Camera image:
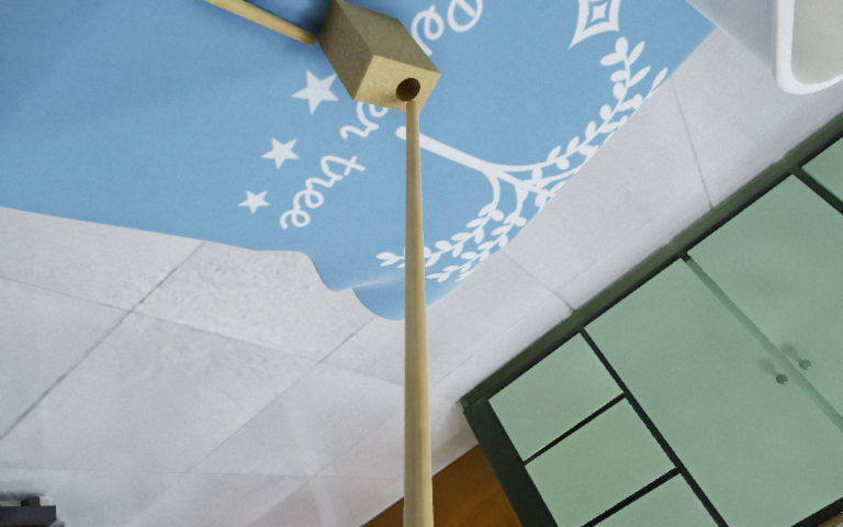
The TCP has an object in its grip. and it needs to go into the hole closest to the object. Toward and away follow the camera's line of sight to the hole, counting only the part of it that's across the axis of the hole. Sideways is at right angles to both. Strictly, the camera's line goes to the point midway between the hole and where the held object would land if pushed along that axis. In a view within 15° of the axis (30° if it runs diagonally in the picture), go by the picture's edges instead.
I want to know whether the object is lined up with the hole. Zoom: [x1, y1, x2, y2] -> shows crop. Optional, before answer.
[370, 50, 490, 170]
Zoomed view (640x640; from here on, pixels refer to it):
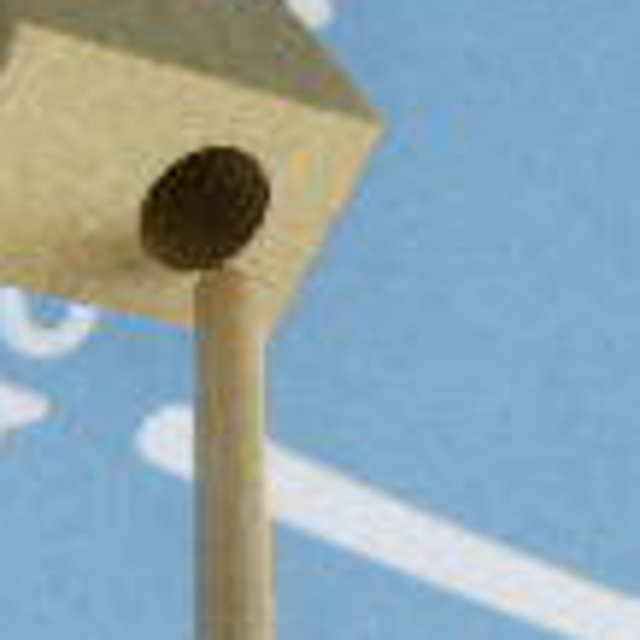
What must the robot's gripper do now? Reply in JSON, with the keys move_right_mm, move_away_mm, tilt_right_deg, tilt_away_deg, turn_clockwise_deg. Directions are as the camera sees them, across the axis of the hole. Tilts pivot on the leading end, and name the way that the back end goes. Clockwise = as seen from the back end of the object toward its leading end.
{"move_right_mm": 1.7, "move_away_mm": -2.2, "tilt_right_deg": 20, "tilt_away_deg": 12, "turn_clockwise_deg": 0}
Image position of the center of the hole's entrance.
(204, 210)
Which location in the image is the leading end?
(226, 288)
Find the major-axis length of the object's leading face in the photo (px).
66
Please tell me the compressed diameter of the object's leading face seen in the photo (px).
56
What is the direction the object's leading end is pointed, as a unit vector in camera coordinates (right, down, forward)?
[-0.02, -0.78, 0.63]
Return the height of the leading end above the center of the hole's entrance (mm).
4.5
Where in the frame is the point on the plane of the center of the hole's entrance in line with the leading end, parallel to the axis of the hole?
(198, 248)
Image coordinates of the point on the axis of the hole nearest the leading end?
(232, 250)
